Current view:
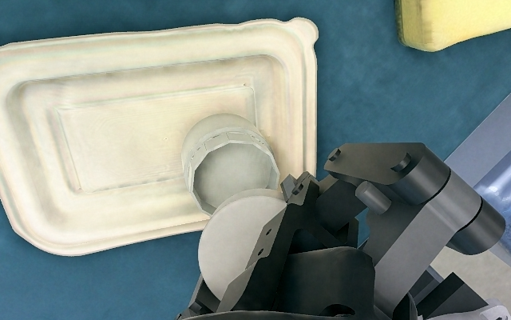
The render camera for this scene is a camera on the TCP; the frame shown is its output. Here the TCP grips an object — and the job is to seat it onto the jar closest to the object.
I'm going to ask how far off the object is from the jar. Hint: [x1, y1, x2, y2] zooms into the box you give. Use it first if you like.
[130, 90, 360, 320]
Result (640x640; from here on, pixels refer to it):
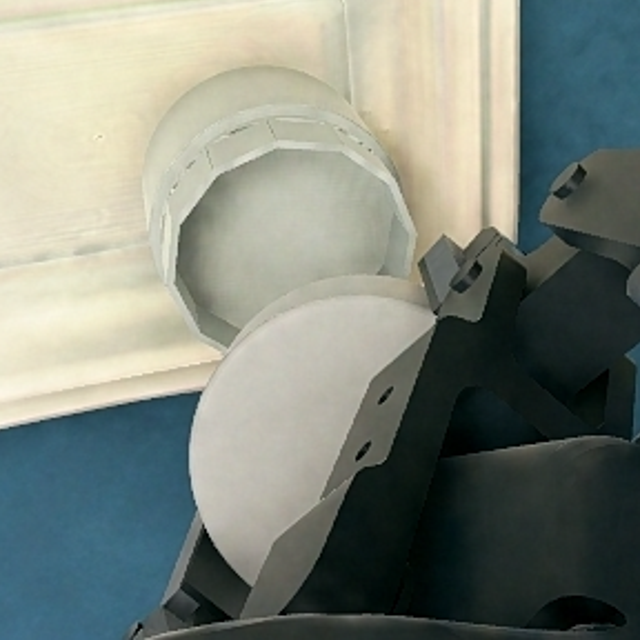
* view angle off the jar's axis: 28°
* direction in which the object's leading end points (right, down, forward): [0.06, -0.13, 0.99]
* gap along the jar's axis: 29.5 mm
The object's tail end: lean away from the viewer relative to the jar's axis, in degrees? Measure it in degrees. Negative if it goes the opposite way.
-20
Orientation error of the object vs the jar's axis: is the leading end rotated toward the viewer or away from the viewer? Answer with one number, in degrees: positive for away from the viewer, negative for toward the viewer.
+20
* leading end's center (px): [365, 429]
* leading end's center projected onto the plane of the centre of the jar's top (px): [329, 341]
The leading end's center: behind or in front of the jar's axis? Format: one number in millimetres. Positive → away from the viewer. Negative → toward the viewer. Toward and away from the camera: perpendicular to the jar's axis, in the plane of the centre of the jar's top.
+19.5
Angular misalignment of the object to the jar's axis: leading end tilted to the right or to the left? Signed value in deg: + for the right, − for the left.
+10
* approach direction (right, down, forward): [-0.22, -0.38, 0.90]
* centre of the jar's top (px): [294, 259]
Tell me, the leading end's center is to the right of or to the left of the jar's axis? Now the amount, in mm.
right, 0.4 mm
